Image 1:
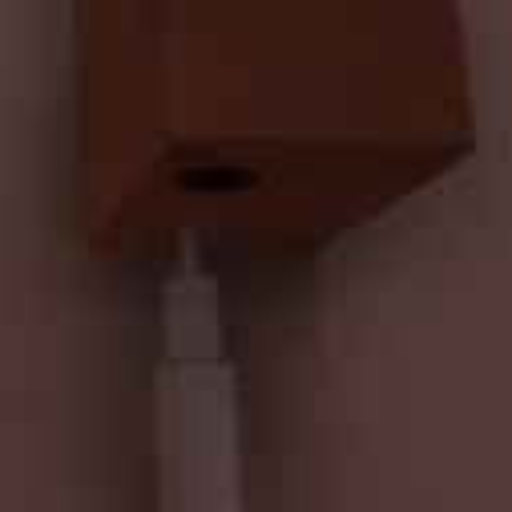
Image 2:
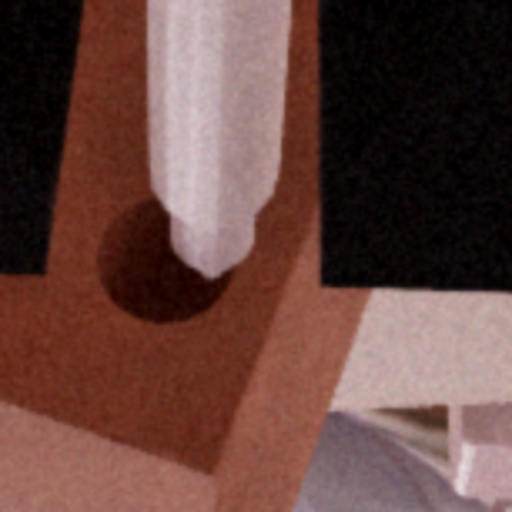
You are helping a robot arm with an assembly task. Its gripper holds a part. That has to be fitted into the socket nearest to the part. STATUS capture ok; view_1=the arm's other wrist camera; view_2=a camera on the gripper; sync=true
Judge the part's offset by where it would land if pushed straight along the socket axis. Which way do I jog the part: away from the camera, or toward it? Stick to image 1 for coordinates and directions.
away

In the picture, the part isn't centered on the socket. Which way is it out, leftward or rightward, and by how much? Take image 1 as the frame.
Leftward, 3 mm

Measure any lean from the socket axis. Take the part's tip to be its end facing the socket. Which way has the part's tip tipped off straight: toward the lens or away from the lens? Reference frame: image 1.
Away from the lens, by 3°.

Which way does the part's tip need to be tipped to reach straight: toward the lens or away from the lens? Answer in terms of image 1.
Toward the lens, by 3°.
